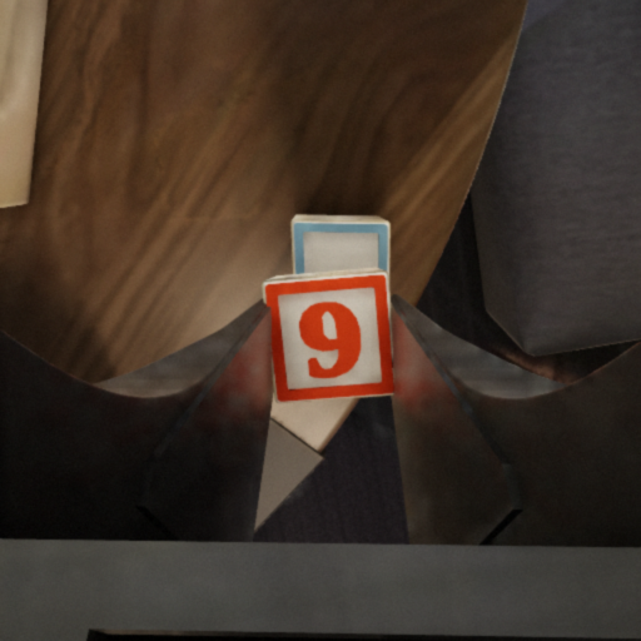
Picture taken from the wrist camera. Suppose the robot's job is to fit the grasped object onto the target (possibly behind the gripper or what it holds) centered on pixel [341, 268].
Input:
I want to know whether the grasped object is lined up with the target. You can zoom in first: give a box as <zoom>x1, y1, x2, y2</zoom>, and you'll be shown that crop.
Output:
<zoom>230, 150, 490, 410</zoom>
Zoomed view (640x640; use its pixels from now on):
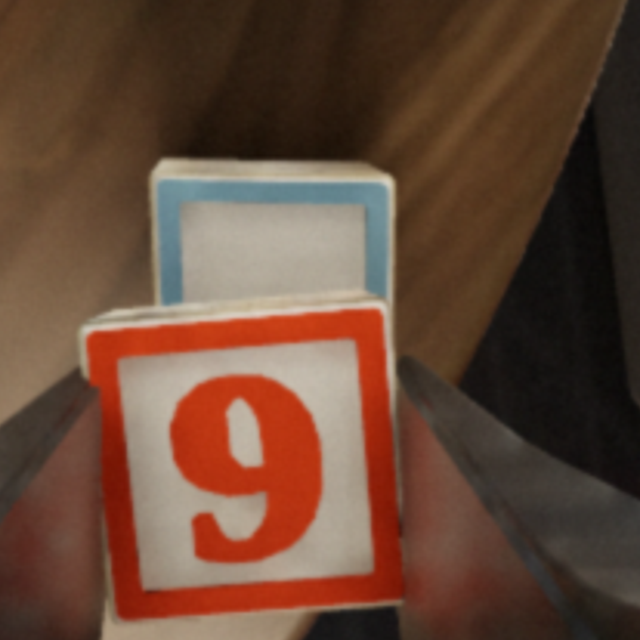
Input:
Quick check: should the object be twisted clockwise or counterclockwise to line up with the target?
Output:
clockwise
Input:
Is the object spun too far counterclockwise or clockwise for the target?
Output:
Counterclockwise
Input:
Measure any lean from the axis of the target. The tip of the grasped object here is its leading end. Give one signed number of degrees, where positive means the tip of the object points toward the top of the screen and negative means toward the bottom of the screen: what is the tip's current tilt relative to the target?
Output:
-7
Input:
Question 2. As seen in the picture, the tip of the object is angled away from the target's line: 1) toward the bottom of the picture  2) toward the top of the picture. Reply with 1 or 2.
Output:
1
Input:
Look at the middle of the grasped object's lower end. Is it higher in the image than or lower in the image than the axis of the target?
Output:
lower
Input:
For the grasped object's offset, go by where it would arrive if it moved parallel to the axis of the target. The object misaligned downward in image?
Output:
Yes
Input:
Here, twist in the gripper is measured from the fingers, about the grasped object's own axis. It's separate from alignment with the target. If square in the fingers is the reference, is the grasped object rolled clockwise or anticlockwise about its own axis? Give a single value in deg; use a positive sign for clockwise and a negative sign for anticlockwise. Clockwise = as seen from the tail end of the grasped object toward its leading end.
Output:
-5
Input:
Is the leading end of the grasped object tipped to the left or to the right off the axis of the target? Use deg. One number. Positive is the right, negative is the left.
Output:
+1
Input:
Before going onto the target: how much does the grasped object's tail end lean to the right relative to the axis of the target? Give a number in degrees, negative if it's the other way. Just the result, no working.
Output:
-1
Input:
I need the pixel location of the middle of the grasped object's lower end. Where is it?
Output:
[249, 428]
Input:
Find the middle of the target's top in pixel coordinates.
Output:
[274, 292]
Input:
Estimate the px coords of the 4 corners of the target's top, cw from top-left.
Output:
[156, 179], [395, 178], [387, 401], [159, 400]
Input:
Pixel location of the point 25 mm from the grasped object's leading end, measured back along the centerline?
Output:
[246, 471]
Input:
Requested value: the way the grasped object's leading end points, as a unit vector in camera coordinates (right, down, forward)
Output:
[0.03, -0.16, 0.99]
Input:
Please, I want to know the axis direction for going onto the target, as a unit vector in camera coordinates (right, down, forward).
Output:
[0.02, -0.28, 0.96]
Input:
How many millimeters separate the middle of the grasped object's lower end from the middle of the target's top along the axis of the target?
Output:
Unclear when looking along the axis: about 11 to 29 mm. A look from the side would settle it.
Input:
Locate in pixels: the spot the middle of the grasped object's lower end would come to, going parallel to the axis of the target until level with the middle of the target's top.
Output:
[250, 394]
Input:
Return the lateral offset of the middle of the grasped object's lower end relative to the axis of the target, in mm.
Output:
13.4 mm
